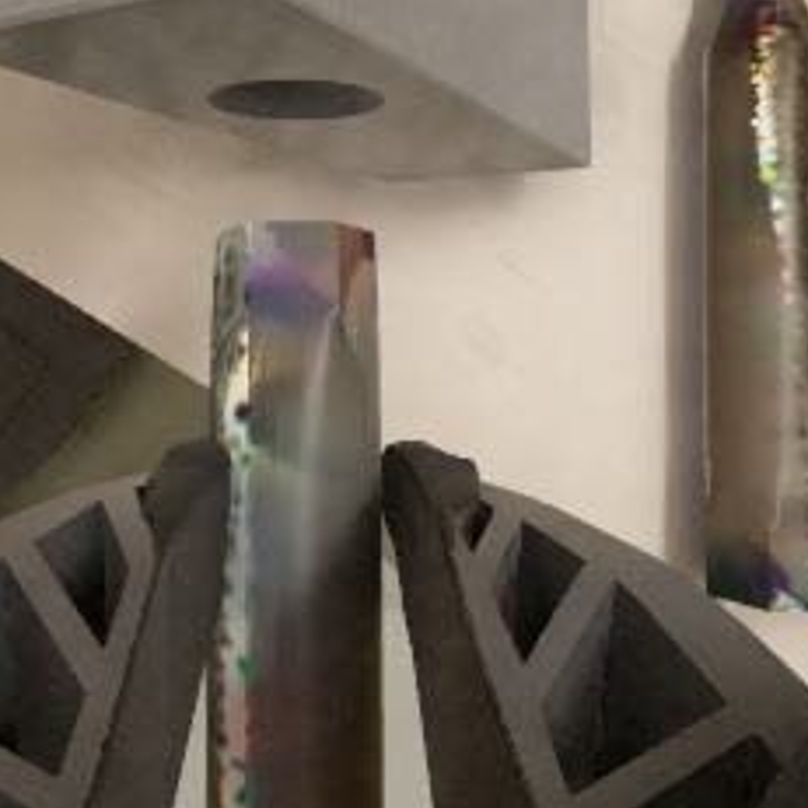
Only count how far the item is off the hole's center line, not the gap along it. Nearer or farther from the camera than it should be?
nearer

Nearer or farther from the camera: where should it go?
farther

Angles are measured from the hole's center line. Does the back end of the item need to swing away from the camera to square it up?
Yes

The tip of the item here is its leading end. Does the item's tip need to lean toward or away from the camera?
It needs to lean toward the camera.
